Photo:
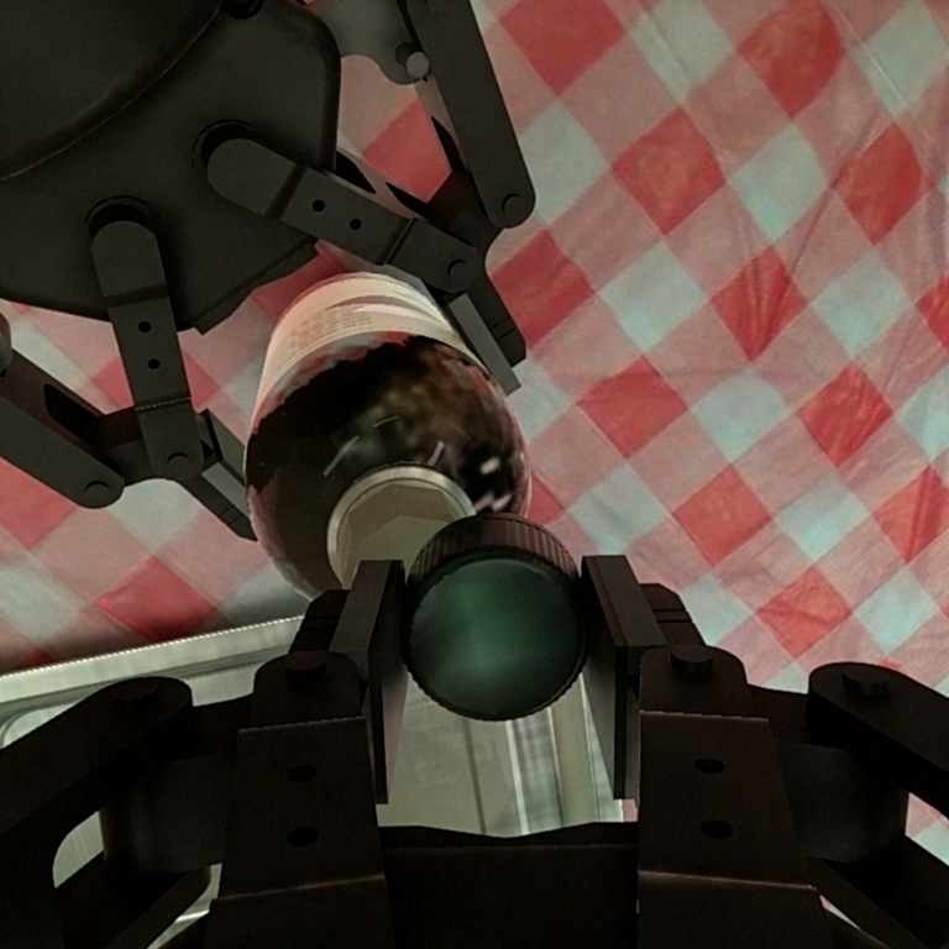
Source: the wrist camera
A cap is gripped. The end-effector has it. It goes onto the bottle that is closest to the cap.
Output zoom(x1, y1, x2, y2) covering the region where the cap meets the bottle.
zoom(330, 310, 820, 800)
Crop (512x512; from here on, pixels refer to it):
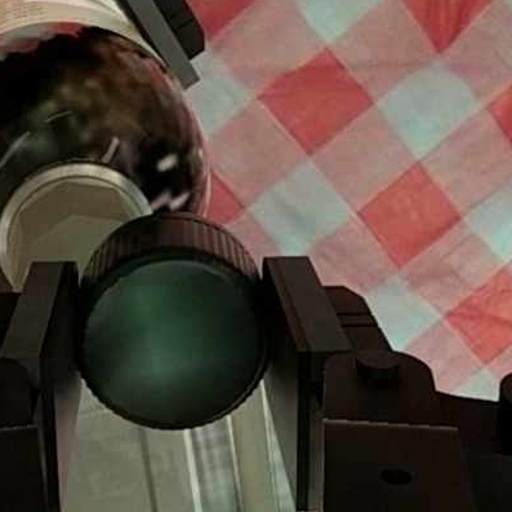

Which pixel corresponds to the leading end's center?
[171, 298]

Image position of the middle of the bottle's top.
[86, 274]

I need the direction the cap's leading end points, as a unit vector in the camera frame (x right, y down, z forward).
[0.00, -0.27, 0.96]

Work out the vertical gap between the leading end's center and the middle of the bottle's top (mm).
8.3

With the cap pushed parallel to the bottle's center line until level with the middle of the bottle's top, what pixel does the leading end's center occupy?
[162, 277]

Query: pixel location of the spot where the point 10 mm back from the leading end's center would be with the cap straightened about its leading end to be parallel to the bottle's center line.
[182, 326]

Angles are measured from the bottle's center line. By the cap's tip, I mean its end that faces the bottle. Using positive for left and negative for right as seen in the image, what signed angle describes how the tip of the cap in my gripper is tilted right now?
-8°

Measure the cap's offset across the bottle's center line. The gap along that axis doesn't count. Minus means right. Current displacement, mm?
-11.9 mm

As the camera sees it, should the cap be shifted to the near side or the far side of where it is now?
the near side

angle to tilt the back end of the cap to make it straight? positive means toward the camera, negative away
-5°

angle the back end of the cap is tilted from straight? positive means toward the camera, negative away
+5°
